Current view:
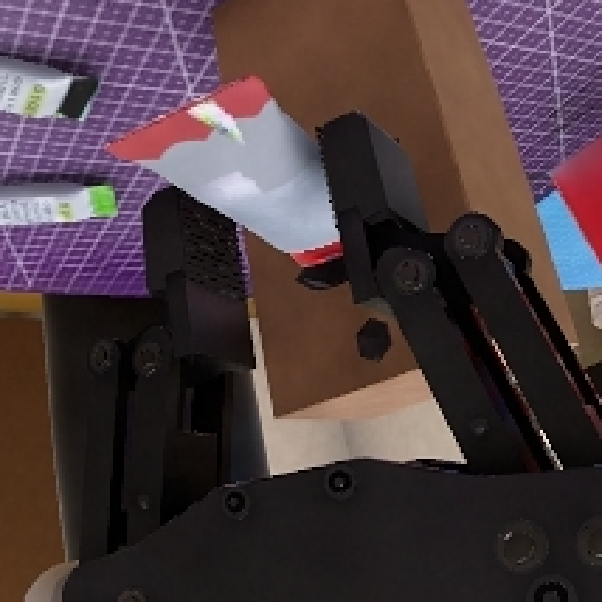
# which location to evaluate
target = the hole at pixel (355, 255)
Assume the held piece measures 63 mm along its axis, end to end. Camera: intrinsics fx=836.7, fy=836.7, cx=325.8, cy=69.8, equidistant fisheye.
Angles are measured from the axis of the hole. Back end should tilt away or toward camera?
away

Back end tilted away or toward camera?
toward

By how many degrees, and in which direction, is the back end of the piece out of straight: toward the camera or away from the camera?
8°, toward the camera

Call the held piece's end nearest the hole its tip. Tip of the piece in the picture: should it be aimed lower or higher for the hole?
higher

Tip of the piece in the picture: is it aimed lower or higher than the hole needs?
lower

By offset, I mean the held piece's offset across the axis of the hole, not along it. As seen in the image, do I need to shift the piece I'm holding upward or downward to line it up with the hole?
downward

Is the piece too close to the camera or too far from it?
Too close

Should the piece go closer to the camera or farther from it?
Farther
